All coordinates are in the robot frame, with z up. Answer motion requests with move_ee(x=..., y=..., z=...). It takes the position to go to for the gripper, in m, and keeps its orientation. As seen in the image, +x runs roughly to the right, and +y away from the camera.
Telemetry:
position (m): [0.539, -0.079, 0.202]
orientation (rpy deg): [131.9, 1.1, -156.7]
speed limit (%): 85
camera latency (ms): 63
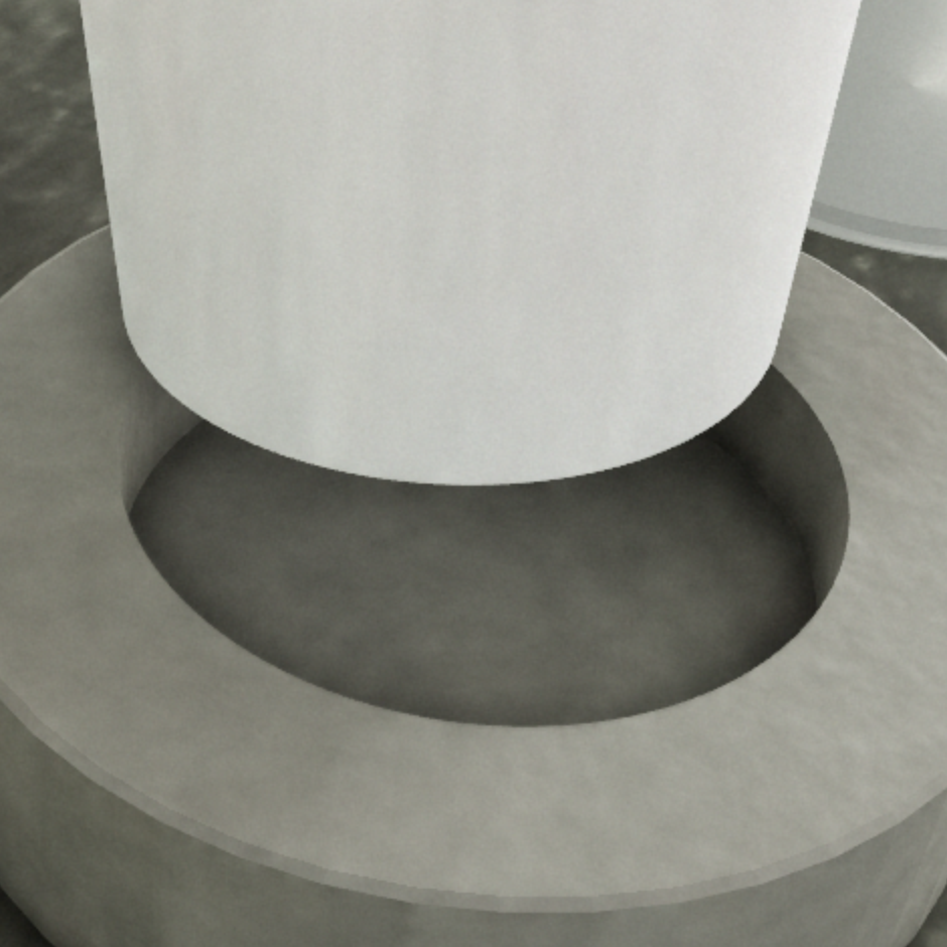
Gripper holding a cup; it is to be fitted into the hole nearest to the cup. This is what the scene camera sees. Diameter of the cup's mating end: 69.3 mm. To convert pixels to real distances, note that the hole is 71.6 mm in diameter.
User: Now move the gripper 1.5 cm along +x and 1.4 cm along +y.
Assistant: move_ee(x=0.554, y=-0.065, z=0.202)
